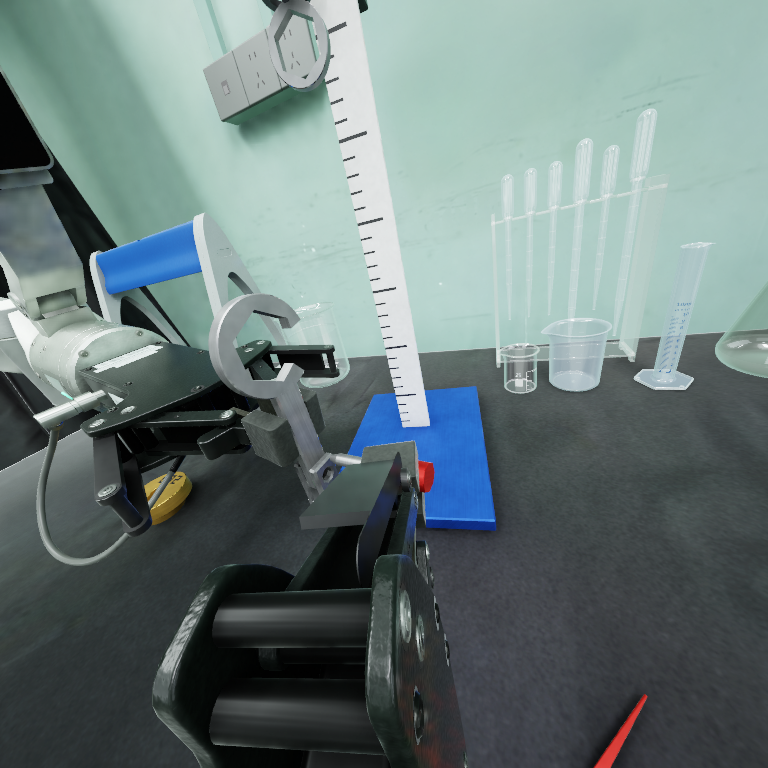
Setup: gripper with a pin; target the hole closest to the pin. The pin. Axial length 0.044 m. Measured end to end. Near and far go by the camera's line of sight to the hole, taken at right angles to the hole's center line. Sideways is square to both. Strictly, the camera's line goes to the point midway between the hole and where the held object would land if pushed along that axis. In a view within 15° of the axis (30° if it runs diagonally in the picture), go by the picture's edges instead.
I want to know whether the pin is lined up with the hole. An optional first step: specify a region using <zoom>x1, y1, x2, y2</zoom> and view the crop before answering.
<zoom>300, 410, 400, 510</zoom>
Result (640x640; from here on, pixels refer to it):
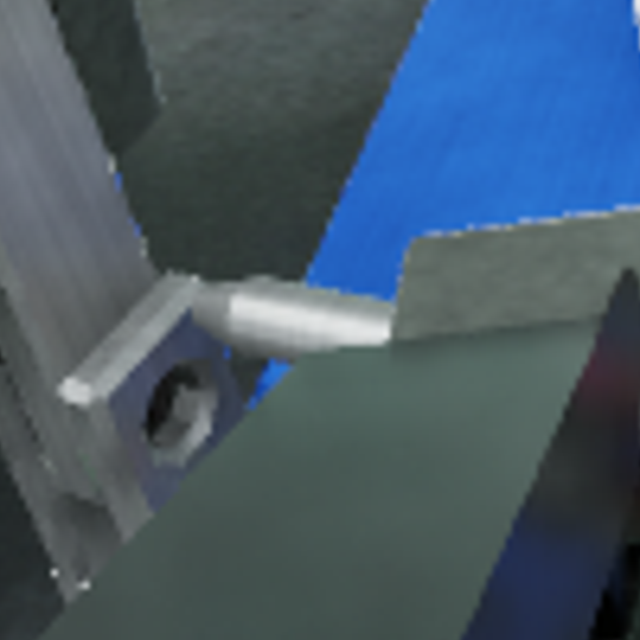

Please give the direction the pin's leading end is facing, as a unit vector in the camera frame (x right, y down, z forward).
[-0.86, -0.03, 0.50]

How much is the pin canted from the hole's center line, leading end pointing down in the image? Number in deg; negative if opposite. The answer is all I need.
4

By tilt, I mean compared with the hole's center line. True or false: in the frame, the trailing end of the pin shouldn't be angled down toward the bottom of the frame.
False

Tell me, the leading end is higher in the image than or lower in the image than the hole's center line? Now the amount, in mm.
higher, 6.7 mm

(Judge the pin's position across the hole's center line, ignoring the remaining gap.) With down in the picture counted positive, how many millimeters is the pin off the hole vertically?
-6.7 mm

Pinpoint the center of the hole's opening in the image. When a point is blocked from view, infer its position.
(180, 410)

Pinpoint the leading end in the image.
(201, 305)

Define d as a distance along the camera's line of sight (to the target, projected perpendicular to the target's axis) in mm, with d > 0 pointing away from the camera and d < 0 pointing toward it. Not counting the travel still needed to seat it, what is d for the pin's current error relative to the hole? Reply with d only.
-4.1

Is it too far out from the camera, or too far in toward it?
Too far in toward the camera, 4.1 mm.

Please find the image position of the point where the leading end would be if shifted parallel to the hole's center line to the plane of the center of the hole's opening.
(179, 298)

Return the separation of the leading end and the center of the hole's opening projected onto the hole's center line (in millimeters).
2.0 mm

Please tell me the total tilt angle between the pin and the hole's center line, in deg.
4 degrees
